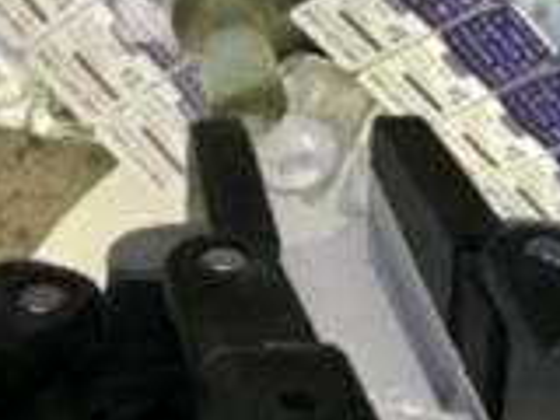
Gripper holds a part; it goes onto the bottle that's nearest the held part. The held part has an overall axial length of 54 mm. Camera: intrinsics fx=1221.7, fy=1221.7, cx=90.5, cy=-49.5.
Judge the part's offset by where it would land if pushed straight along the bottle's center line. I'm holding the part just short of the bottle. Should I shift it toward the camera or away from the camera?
I should shift it toward the camera.

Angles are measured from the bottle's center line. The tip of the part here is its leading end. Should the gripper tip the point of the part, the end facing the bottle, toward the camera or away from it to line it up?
Toward the camera

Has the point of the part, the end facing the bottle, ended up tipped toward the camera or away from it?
Away from it

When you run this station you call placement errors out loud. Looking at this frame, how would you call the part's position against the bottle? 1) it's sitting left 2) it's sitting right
2

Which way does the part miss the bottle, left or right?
right

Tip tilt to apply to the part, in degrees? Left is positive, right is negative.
-1.6°

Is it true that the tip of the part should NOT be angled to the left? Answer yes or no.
yes
